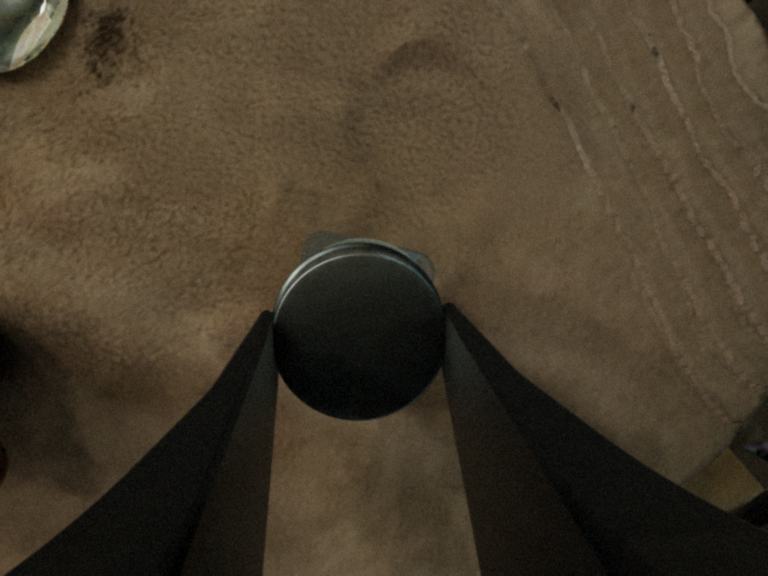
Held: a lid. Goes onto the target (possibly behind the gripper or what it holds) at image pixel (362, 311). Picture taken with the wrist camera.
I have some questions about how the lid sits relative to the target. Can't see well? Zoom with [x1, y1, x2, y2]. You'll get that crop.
[180, 150, 510, 480]
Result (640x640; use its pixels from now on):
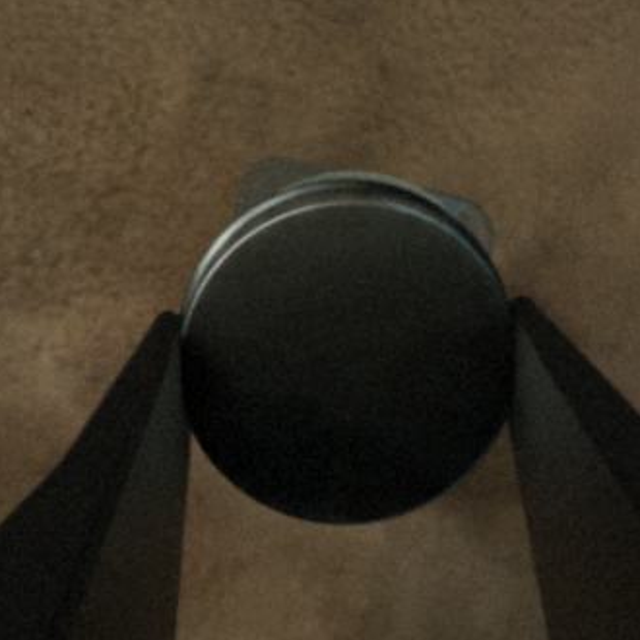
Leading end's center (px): (346, 344)
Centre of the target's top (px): (353, 312)
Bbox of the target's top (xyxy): [209, 171, 493, 454]
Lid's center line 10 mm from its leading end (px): (350, 367)
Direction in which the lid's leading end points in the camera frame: [-0.08, -0.21, 0.97]
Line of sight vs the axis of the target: 4°

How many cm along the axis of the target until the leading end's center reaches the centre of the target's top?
Unclear when looking along the axis: about 0.10 to 1.60 cm. A look from the side would help.
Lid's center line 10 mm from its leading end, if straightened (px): (349, 351)
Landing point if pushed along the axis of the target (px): (345, 341)

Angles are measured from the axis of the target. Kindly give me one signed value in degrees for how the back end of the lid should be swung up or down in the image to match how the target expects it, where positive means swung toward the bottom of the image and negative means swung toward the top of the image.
-12°

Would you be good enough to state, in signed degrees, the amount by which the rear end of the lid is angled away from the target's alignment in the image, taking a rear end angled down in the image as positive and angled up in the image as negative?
+12°

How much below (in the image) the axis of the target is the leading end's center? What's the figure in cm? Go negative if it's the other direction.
+0.39

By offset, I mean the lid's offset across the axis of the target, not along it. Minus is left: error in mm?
-1.1 mm

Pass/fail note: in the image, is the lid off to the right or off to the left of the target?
Off to the left
